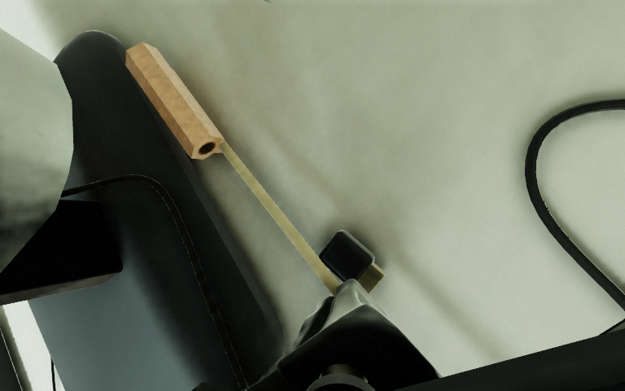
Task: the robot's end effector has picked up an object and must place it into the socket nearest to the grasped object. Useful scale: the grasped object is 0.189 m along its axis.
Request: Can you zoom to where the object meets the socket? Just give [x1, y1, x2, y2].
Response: [170, 110, 270, 210]
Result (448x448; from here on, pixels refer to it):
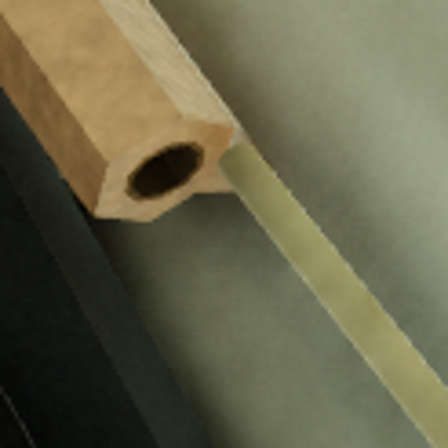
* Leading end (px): (235, 157)
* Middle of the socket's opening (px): (165, 171)
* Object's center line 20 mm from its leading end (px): (341, 292)
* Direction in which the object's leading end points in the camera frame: [-0.62, -0.73, 0.31]
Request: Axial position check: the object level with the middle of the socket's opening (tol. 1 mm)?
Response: Yes
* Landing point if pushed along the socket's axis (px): (231, 152)
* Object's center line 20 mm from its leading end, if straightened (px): (341, 302)
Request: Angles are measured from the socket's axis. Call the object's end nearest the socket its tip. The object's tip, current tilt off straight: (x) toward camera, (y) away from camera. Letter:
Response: y
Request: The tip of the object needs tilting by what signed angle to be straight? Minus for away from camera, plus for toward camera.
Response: +5.7°
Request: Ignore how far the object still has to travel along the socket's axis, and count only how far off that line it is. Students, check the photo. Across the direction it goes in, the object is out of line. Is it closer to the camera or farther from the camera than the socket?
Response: Farther
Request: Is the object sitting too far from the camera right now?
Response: Yes
